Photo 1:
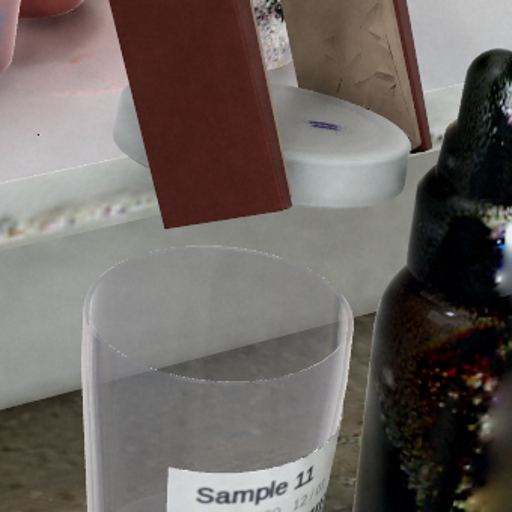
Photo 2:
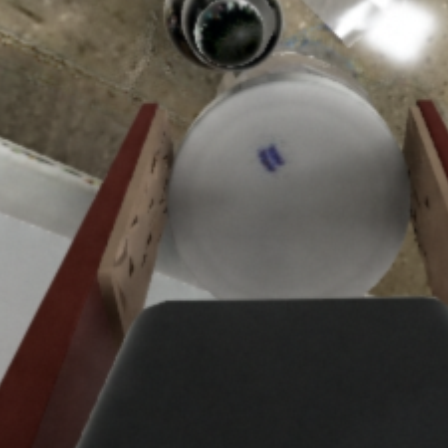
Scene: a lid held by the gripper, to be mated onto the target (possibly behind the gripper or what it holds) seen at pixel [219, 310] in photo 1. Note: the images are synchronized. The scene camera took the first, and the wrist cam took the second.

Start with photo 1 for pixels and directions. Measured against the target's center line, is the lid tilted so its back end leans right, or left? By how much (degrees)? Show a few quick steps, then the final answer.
Leading end at [258, 160]
10 mm back along its center line: [268, 108]
If it were straight, that would be at [262, 111]
The difference has a component of 5.3 px right
At about 5.51 px/mm, that's 5.3 / 5.51 = 1.0 mm
Its back end leans asin(1.0 / 10) = 6° that way, so its leading end points left
Answer: Right, 6°
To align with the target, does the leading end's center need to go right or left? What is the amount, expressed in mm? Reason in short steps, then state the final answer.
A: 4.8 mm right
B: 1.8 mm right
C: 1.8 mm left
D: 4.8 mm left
Leading end at [258, 160], target at [219, 310]
Gap along the axis ≈ 26.7 mm
Pushed straight on, it lands at [247, 286]
Its miss has a component of 25.8 px right
Scale that way ≈ 5.38 px/mm
Offset = 25.8 / 5.38 = 4.8 mm
Answer: D
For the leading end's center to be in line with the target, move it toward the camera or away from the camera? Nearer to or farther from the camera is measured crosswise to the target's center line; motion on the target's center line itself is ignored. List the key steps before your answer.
Photo 1: leading end at [258, 160], target at [219, 310]
Photo 2: leading end at [289, 185], target at [303, 144]
Let g be the gap along the axis, d the offset away from photo 1's camera, and s the offset to the right in photo 1
s ≈ 4.8 mm
In photo 1 it looks 28.0 mm out along the axis: 0.86 g + 0.51 d = 28.0
In photo 2 it looks -8.7 mm across the axis (right is positive): -0.98 d + 0.2 s = -8.7
Solving: g = 26.7 mm, d = 9.9 mm
Answer: Toward
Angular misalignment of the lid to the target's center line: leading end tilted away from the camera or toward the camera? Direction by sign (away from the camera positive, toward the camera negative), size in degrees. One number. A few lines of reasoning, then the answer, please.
If it were straight, the lid would be seen about 63° from end-on
It's seen about 75° from end-on
Its back end leans 75 - 63 = 12° away from the camera, so its leading end points toward the camera
Answer: -12
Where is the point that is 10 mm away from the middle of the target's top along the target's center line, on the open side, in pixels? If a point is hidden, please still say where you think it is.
[223, 263]
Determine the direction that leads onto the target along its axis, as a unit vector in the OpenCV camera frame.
[-0.10, 0.89, 0.45]
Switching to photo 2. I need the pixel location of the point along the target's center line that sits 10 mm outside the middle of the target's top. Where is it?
[313, 156]
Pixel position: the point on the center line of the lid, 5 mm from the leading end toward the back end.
[289, 195]
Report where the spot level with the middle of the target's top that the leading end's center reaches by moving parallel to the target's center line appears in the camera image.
[267, 148]
